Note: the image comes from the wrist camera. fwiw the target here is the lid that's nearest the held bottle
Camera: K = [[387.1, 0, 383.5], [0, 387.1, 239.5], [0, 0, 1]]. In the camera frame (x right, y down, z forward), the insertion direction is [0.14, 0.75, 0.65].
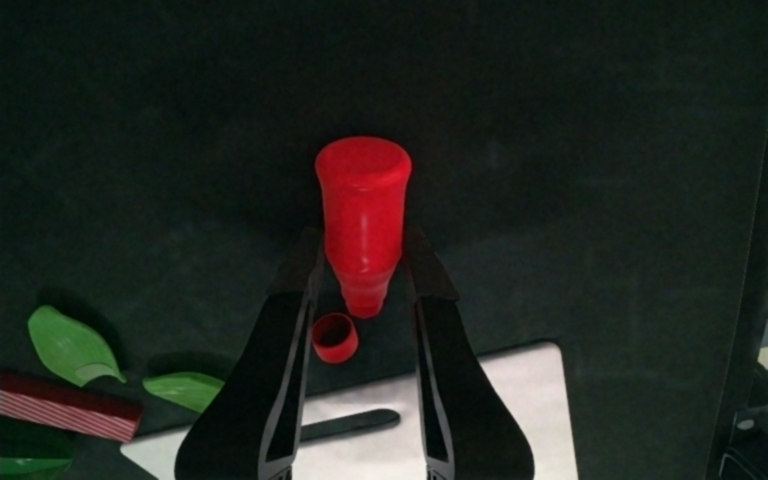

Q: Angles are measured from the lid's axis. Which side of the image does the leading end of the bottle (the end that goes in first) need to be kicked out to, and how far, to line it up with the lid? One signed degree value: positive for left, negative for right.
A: -9°
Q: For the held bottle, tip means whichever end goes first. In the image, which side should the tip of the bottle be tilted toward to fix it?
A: Right
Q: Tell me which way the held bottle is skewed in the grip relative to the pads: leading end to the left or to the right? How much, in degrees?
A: Left, 1°
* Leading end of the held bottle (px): (364, 304)
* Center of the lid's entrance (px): (331, 330)
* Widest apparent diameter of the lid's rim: 38 px
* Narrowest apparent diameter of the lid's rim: 29 px
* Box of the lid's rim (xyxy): [313, 315, 350, 346]
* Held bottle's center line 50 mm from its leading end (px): (363, 210)
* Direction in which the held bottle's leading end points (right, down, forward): [-0.03, 0.76, 0.65]
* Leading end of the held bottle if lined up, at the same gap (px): (323, 309)
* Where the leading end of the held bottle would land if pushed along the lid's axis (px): (370, 325)
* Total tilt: 10°
